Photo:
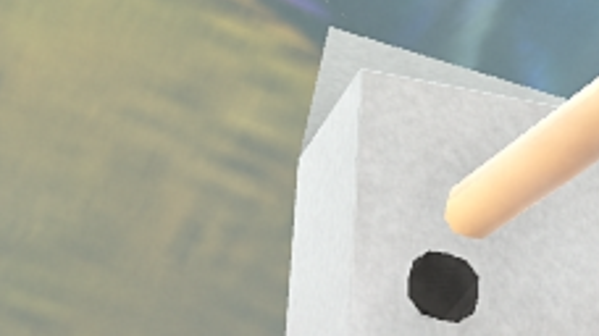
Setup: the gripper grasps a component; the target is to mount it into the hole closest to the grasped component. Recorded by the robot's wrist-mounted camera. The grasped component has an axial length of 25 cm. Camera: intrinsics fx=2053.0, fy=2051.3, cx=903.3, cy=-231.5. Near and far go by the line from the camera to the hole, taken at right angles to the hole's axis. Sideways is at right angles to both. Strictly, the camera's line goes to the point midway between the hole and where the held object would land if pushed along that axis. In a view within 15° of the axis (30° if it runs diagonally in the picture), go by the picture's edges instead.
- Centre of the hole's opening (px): (443, 286)
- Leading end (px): (472, 210)
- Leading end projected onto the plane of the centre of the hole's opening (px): (422, 271)
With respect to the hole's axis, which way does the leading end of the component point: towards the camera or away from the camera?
Away
